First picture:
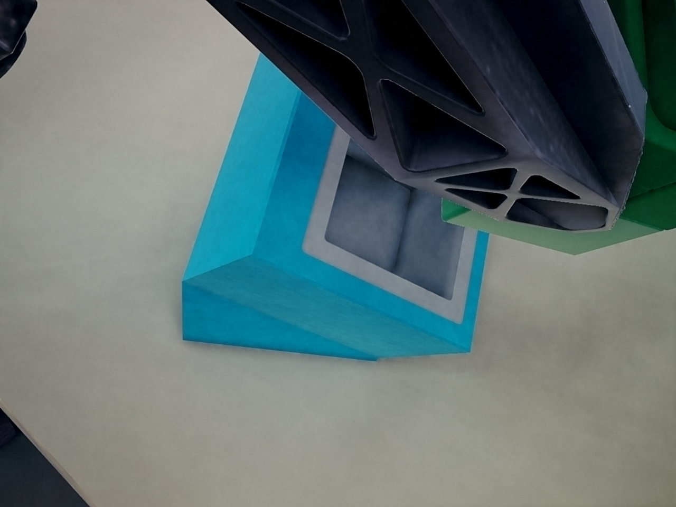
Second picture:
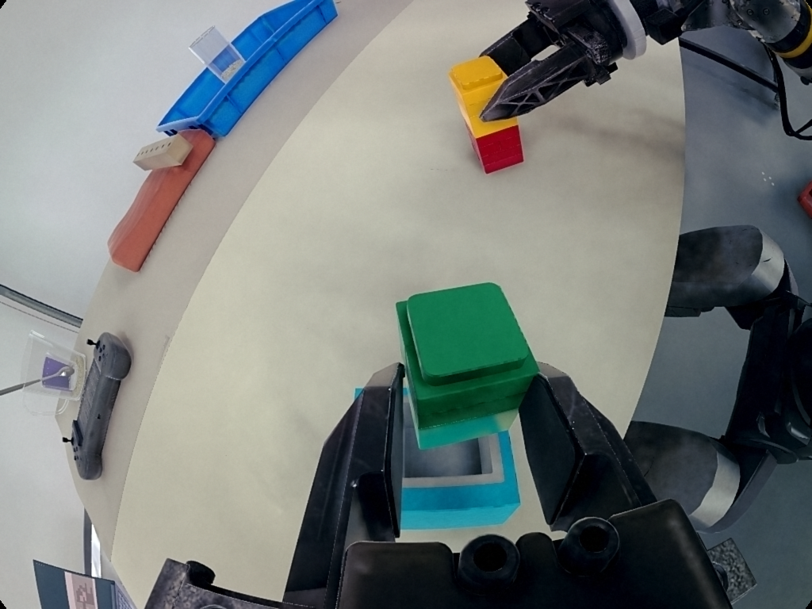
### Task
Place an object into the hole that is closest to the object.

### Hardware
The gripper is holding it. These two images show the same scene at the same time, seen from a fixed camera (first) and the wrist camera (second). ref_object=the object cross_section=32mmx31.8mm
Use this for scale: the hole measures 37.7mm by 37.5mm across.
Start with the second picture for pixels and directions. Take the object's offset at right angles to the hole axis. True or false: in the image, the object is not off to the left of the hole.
True

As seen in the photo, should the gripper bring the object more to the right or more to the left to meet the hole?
It should bring it more to the left.

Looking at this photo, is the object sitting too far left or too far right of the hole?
It's sitting too far right.

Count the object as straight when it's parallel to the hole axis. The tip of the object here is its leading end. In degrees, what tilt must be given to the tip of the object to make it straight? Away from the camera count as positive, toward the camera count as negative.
-7°

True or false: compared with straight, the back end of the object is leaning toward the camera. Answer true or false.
true

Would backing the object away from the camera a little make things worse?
No

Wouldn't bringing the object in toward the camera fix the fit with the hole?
No

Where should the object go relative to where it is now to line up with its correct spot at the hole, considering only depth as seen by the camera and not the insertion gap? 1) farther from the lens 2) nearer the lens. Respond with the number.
1

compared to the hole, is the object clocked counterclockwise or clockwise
counterclockwise

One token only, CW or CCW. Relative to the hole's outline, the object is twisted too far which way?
CCW
